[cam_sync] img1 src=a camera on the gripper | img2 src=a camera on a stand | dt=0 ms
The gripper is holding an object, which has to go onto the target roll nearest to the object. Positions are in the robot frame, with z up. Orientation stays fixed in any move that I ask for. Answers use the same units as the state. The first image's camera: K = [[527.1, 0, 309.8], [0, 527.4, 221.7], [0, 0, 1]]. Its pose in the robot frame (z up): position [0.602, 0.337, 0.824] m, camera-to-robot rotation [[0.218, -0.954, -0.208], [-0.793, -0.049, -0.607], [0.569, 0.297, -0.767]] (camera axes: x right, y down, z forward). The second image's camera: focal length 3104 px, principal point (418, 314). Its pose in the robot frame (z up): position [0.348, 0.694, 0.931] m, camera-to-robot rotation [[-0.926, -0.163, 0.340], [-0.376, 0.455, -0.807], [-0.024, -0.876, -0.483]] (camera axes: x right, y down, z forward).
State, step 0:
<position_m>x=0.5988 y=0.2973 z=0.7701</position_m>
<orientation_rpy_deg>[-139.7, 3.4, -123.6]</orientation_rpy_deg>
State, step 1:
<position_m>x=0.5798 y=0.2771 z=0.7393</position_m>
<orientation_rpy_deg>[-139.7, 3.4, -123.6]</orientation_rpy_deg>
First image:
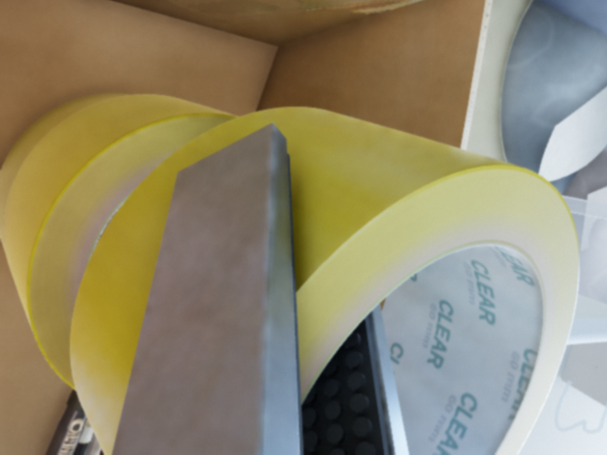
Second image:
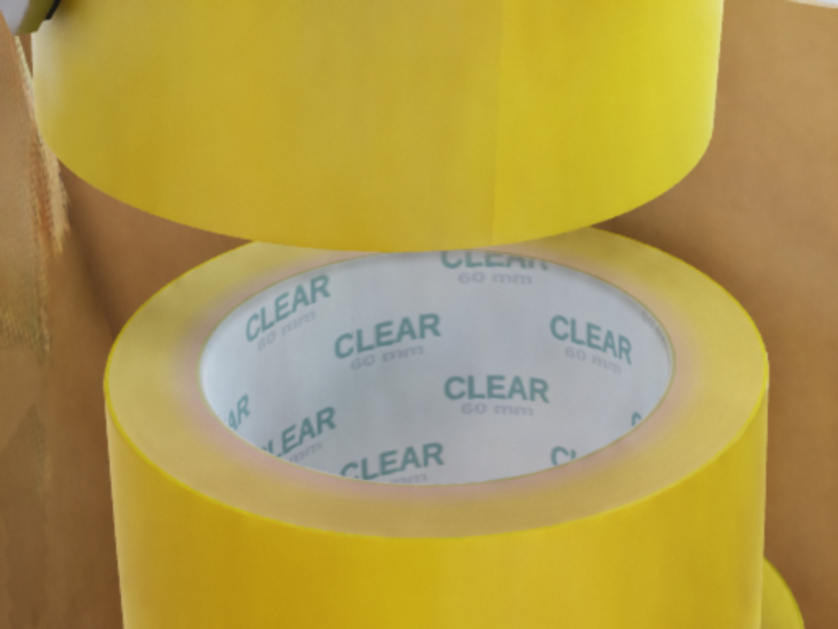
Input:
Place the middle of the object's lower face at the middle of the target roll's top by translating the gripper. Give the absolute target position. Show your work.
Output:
Now at x=0.5798 y=0.2771 z=0.7393
Move by x=-0.0101 y=-0.0004 z=-0.0489
x: 0.5798 - 0.0101 = 0.5697
y: 0.2771 - 0.0004 = 0.2767
z: 0.7393 - 0.0489 = 0.6904
Final answer: x=0.5697 y=0.2767 z=0.6904
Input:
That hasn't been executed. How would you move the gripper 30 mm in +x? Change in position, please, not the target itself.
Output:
x=0.0300 y=0.0000 z=0.0000
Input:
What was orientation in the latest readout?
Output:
[-139.7, 3.4, -123.6]
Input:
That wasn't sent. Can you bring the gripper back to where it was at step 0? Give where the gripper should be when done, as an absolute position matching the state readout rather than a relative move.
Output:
x=0.5988 y=0.2973 z=0.7701
